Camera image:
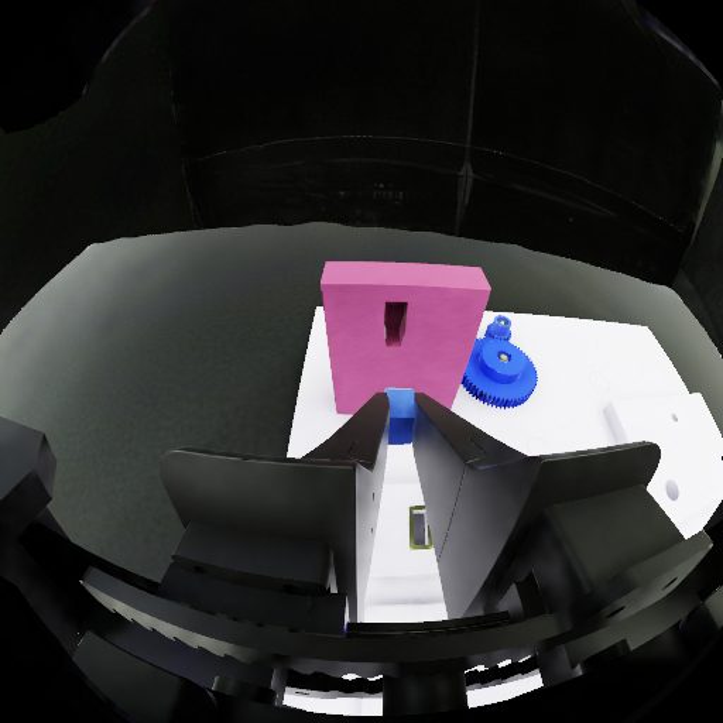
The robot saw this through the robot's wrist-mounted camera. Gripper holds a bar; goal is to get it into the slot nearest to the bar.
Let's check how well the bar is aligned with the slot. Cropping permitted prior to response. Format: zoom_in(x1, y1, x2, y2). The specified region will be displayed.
zoom_in(300, 240, 540, 480)
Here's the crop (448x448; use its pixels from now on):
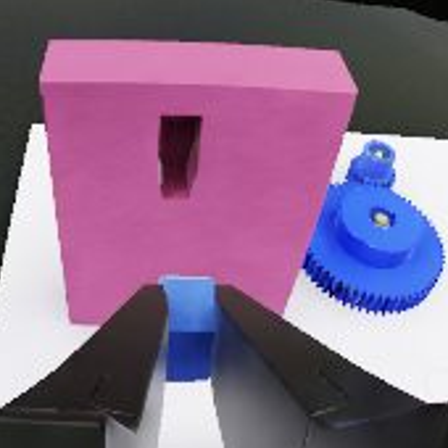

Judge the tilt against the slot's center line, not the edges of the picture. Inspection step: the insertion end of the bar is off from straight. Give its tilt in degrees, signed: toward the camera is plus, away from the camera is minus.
16°

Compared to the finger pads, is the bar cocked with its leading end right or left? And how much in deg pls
0 degrees

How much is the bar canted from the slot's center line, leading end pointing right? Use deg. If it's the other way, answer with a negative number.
1
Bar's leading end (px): (183,274)
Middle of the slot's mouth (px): (178,159)
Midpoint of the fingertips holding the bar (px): (180,311)
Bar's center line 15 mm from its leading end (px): (184,346)
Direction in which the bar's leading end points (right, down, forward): [0.02, -0.90, 0.44]
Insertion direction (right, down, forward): [0.04, -0.74, 0.68]
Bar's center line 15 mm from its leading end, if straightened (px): (185,337)
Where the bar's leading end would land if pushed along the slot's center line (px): (177,160)
